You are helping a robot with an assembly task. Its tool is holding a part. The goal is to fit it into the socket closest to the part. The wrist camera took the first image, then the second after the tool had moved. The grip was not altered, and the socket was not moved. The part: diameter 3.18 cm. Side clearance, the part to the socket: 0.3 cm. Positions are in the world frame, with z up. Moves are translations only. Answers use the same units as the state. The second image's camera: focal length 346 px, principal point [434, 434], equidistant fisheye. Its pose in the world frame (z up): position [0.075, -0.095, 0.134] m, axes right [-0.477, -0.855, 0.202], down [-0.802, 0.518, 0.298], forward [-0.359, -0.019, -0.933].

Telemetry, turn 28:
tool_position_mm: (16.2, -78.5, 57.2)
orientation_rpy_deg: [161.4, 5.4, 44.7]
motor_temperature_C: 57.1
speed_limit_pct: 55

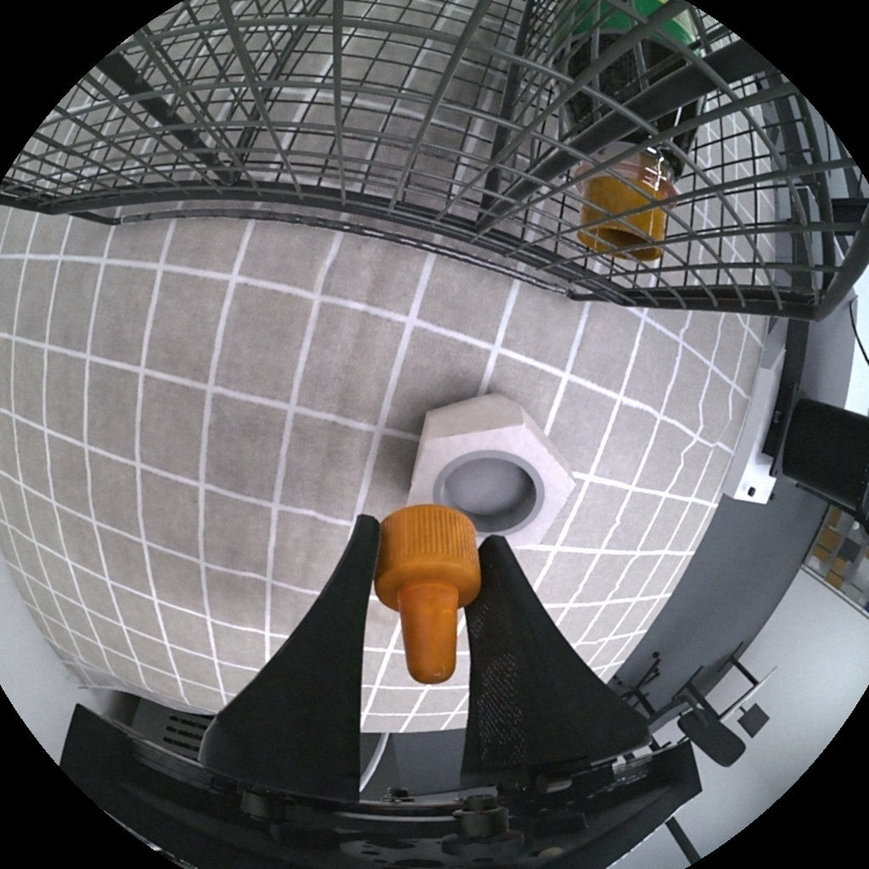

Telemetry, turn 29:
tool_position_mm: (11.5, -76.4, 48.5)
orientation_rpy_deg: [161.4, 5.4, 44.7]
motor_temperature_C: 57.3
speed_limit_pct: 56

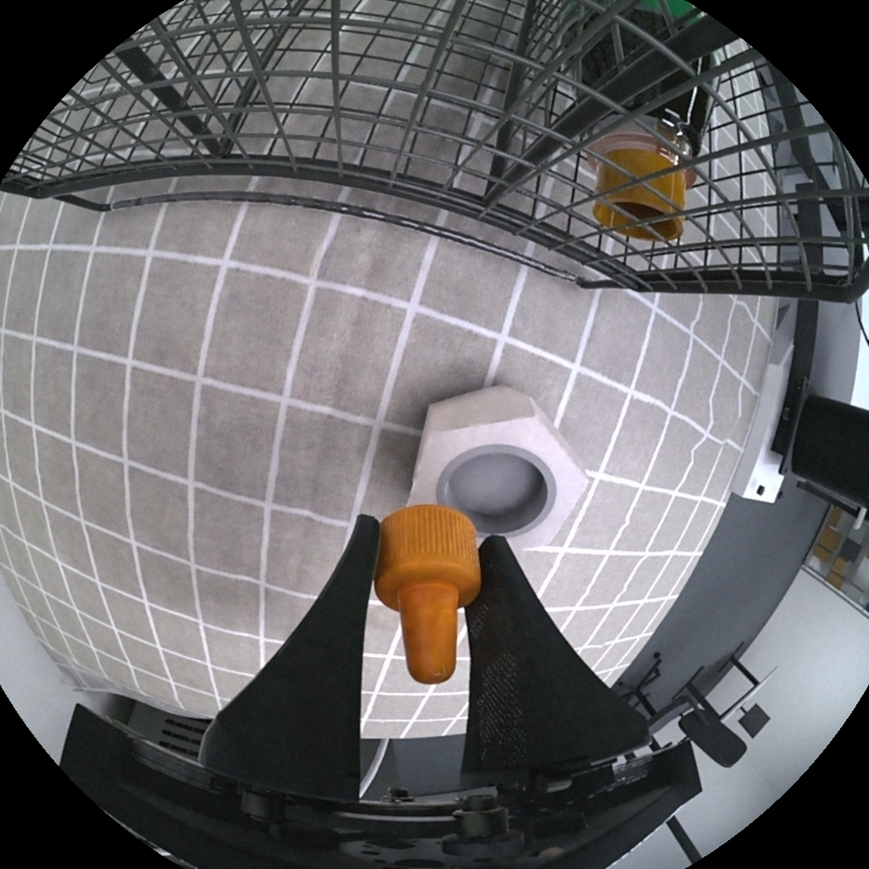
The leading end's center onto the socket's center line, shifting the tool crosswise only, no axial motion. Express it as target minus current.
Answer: (-10.5, -18.0, 7.4)
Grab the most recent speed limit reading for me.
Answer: 56%
